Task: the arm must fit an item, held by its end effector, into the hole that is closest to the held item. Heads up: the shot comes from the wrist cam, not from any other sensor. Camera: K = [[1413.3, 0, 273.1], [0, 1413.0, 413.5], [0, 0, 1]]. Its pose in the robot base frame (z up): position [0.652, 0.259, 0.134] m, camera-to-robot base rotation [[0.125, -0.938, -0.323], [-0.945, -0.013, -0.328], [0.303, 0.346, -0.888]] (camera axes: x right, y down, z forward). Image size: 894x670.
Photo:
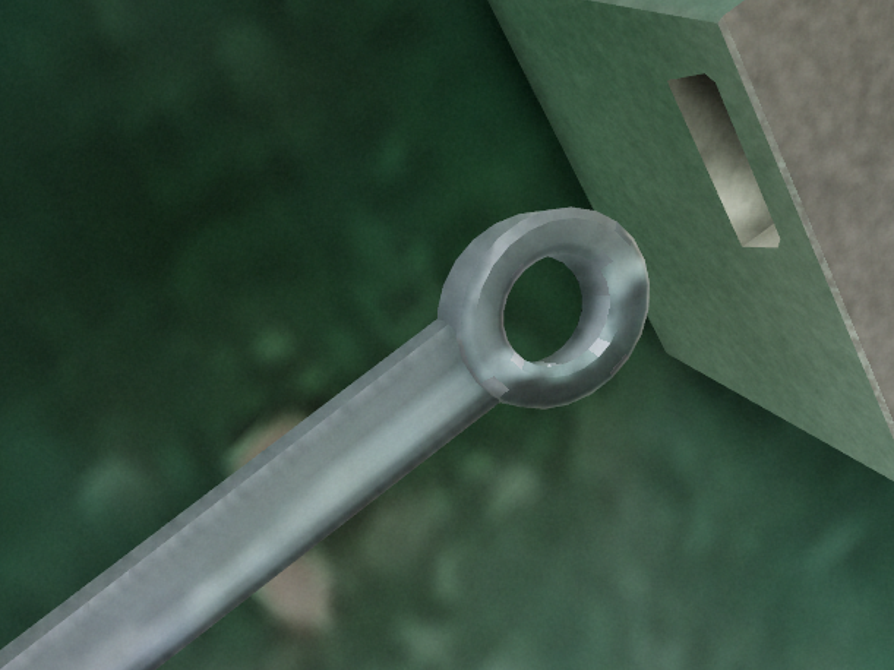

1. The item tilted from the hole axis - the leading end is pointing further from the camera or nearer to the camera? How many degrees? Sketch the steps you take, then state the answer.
Leading end at (627, 247)
50 mm back along its center line: (173, 591)
If it were straight, that would be at (167, 585)
The difference has a component of 1.1 px further from the camera
At about 1.0 px/mm, that's 1.1 / 1.0 = 1.1 mm
Its tail end leans asin(1.1 / 50) = 1° that way, so its leading end points nearer to the camera
Answer: Nearer, 1°
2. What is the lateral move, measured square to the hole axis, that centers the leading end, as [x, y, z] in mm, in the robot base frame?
[-1.8, -1.5, -5.1]
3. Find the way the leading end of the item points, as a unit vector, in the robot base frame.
[0.66, -0.75, 0.01]
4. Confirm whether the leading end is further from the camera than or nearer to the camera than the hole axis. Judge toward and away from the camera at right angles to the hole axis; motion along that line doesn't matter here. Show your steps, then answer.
Leading end at (627, 247), hole at (728, 166)
Gap along the axis ≈ 13.8 mm
Pushed straight in, it lands at (752, 155)
Its miss has a component of 25.9 px nearer to the camera
Scale that way ≈ 4.6 px/mm
Offset = 25.9 / 4.6 = 5.6 mm
Answer: Nearer
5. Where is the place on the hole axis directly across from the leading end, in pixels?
(608, 254)
